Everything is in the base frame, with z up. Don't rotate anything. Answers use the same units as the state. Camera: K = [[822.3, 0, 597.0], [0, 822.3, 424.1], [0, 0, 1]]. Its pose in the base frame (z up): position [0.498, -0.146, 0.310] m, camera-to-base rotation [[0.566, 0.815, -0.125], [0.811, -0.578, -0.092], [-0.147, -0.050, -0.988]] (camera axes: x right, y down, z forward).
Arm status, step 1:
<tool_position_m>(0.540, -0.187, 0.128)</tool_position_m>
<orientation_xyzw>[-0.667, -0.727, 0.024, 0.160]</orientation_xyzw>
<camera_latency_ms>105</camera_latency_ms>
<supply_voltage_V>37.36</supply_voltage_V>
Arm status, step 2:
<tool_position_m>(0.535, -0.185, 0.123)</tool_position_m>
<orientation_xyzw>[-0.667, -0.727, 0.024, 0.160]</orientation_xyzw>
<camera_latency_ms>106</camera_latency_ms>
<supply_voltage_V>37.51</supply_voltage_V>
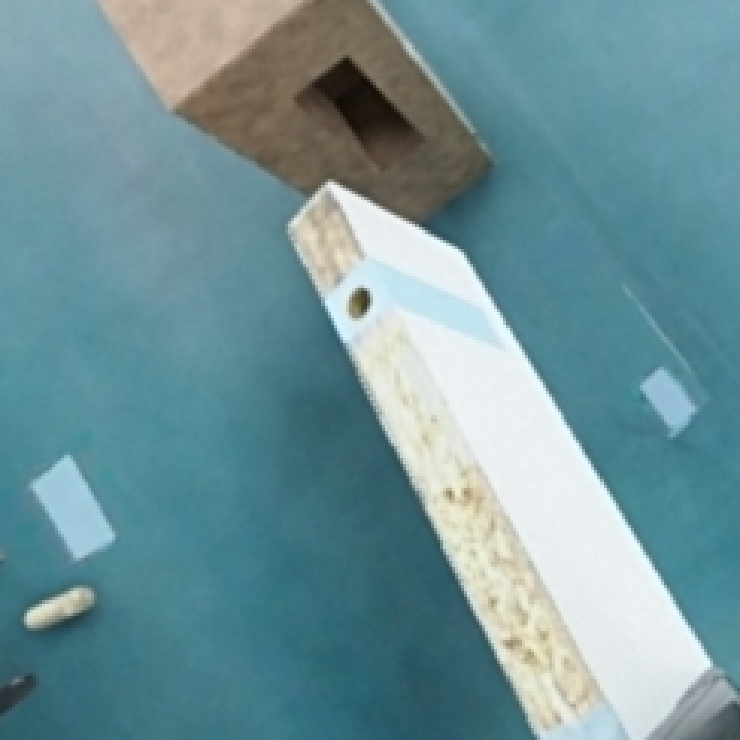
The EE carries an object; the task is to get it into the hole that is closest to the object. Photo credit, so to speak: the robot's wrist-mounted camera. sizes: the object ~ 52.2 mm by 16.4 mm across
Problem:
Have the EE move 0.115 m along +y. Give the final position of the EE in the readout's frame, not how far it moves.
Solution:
(0.535, -0.070, 0.123)
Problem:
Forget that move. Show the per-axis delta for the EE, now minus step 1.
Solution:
(-0.005, 0.002, -0.005)
